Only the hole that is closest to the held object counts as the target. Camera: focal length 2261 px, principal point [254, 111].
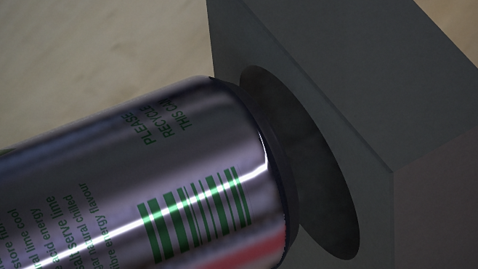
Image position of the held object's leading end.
[254, 165]

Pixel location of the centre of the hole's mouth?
[298, 163]

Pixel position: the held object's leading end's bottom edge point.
[289, 249]

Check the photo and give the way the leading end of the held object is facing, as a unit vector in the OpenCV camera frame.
[0.86, -0.33, 0.39]

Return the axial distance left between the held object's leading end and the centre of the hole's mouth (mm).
10.5

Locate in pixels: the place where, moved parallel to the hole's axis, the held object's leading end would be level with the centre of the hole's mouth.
[289, 145]

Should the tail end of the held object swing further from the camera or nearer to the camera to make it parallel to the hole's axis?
further

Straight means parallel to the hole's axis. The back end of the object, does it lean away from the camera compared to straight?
No

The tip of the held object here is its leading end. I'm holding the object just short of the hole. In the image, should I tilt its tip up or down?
Up

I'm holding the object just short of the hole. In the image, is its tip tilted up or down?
Down

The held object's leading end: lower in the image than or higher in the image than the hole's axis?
higher

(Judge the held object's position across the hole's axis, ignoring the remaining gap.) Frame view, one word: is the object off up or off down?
up
